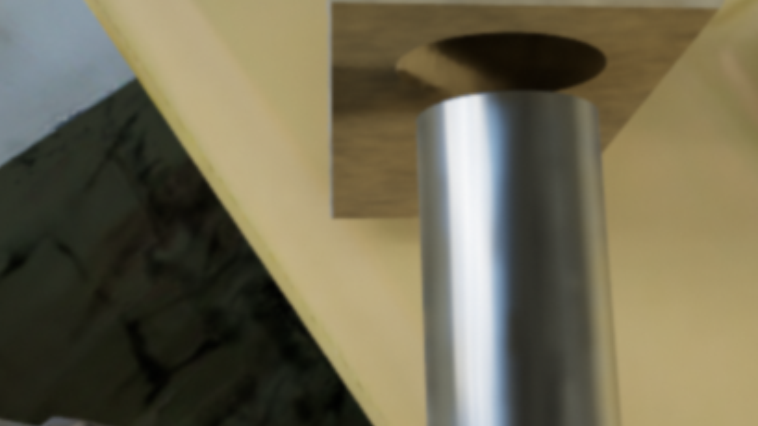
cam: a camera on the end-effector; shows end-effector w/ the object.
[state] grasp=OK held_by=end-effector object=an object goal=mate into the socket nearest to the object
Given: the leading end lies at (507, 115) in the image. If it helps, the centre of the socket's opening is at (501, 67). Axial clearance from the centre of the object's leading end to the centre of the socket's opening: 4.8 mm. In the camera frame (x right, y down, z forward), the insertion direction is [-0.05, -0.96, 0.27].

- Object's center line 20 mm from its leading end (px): (516, 283)
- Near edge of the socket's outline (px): (500, 32)
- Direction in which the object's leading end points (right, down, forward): [-0.07, -0.96, 0.27]
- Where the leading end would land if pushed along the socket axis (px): (505, 77)
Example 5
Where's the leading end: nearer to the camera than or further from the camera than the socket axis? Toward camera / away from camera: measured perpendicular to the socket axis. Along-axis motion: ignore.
Further
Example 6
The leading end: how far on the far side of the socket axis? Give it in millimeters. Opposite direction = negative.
3.7
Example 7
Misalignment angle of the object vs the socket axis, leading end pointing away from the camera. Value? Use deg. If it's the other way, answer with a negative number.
0
